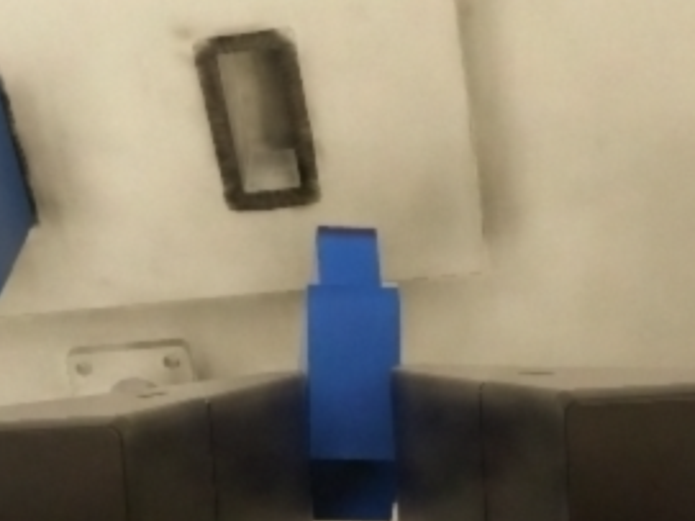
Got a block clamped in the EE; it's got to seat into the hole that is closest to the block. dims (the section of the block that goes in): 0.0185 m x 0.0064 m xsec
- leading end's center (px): (338, 287)
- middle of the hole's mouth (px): (259, 123)
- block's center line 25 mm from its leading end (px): (350, 477)
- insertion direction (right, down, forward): [0.07, -0.40, 0.92]
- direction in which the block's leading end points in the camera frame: [-0.02, -0.57, 0.82]
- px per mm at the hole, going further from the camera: 7.3
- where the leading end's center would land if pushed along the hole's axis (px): (345, 206)

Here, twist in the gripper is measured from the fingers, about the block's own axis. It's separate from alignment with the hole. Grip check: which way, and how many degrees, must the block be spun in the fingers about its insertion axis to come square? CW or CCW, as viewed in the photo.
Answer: CCW 8°

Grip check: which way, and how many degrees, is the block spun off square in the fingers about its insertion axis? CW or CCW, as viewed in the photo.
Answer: CW 8°

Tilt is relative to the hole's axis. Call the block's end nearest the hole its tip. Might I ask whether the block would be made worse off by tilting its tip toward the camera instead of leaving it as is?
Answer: Yes

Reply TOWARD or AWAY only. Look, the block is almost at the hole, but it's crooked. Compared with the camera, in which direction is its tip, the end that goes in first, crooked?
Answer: TOWARD

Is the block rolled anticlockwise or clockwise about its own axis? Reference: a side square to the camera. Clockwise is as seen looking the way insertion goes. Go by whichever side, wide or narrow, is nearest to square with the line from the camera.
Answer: clockwise

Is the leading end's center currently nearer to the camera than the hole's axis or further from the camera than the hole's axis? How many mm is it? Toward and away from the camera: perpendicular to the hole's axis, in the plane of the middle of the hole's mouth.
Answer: further, 10 mm

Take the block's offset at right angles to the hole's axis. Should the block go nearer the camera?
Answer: Yes

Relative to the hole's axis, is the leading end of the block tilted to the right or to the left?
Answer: left

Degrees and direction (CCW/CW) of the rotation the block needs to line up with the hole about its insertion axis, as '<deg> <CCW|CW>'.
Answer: 14 CCW
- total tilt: 13°
